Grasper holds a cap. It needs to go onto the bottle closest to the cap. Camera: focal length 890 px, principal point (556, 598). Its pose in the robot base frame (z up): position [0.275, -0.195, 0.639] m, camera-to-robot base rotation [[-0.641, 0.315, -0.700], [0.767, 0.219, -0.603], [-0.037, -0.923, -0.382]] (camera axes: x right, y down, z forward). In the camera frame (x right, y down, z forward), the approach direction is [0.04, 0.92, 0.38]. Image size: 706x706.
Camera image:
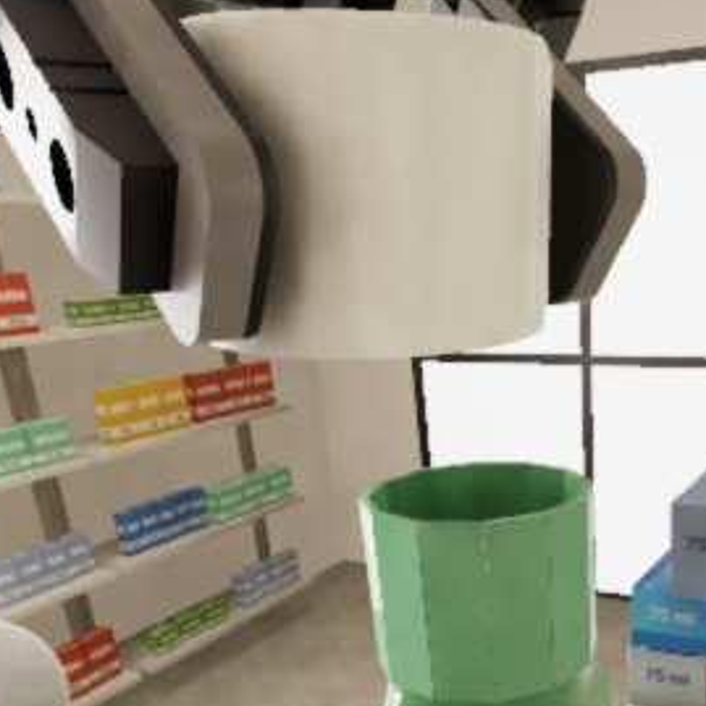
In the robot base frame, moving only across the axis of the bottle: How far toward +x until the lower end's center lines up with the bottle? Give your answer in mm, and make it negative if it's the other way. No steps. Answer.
-21.4
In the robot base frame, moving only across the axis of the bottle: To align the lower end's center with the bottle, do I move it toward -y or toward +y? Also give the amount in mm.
6.6 mm -y
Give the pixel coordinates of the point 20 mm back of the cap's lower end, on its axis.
(367, 153)
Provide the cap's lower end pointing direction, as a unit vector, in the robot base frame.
[-0.02, -0.08, -1.00]
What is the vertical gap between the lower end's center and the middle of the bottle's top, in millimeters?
27.4
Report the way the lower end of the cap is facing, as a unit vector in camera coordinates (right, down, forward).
[-0.01, 0.89, 0.45]
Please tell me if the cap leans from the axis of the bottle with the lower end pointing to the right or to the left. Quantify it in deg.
2 degrees left
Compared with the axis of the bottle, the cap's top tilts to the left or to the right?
right
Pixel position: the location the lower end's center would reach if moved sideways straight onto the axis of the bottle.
(463, 311)
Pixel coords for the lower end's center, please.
(380, 327)
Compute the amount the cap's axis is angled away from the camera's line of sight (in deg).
80
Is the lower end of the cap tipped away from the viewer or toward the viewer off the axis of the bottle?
away
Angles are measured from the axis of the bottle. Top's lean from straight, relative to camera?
4° toward the camera.
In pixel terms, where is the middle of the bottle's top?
(476, 489)
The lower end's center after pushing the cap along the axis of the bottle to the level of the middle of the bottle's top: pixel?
(402, 531)
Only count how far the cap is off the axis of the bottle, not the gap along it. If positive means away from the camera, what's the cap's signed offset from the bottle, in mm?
-19.2 mm
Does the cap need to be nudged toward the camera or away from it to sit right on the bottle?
Away from it
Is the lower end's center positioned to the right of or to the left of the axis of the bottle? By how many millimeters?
11.5 mm left
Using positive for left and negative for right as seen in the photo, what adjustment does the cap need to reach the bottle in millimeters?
-11.5 mm
